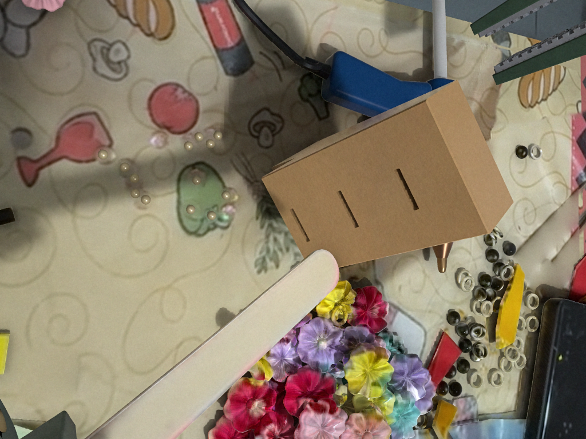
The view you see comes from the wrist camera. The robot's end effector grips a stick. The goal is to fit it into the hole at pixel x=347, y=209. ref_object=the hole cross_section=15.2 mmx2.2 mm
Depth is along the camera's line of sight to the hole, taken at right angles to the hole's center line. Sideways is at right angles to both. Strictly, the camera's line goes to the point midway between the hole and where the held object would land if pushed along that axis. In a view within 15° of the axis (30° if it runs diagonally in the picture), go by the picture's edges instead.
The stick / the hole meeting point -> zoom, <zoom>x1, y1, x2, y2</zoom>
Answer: <zoom>220, 150, 420, 350</zoom>
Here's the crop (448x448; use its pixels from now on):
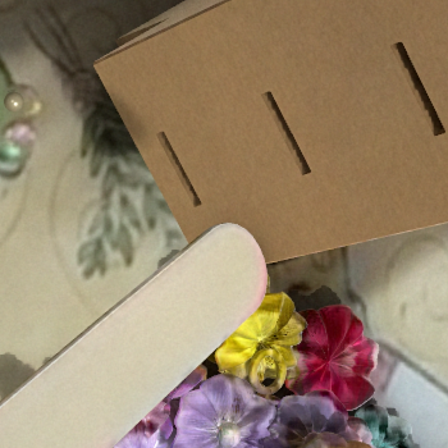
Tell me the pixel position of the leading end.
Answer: (257, 248)
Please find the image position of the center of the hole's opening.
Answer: (286, 133)
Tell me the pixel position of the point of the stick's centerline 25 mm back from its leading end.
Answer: (160, 333)
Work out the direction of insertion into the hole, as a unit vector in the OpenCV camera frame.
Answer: [0.60, -0.43, 0.68]
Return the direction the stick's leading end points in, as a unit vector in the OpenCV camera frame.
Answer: [0.60, -0.42, 0.68]
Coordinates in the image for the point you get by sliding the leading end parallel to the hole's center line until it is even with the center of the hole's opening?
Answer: (316, 194)
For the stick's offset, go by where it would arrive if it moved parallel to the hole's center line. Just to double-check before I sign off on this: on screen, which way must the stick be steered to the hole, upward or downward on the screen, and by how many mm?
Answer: Upward, 10.9 mm
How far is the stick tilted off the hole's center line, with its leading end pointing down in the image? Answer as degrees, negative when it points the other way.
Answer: 0.2
